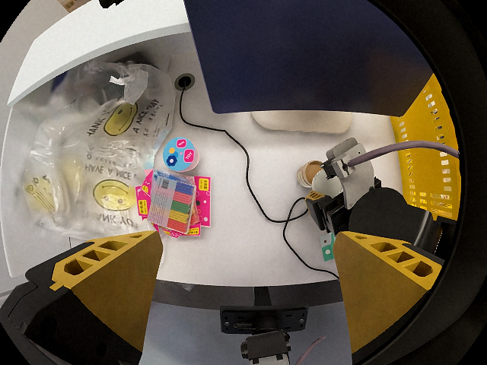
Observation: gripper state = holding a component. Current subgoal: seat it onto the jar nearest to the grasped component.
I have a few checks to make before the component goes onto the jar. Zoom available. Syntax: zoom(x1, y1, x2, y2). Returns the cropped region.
zoom(270, 130, 370, 230)
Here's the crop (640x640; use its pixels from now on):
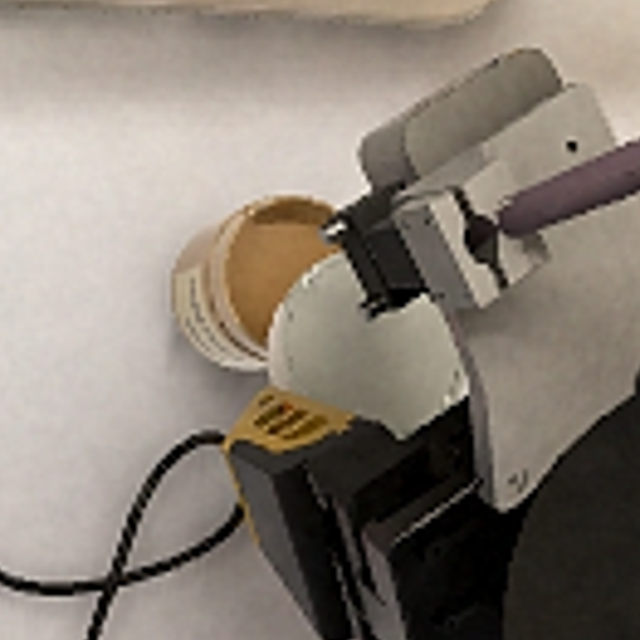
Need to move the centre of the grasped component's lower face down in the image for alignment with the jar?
no
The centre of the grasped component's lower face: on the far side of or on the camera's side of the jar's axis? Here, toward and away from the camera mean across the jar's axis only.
far side
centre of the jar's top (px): (298, 276)
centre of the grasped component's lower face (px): (360, 359)
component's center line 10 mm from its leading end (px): (370, 349)
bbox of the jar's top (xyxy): [220, 193, 373, 360]
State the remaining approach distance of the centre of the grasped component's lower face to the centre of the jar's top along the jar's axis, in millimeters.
Unclear from this far: probably 15 to 54 mm. A closer look would settle it.
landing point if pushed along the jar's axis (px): (329, 362)
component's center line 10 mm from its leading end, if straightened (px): (375, 357)
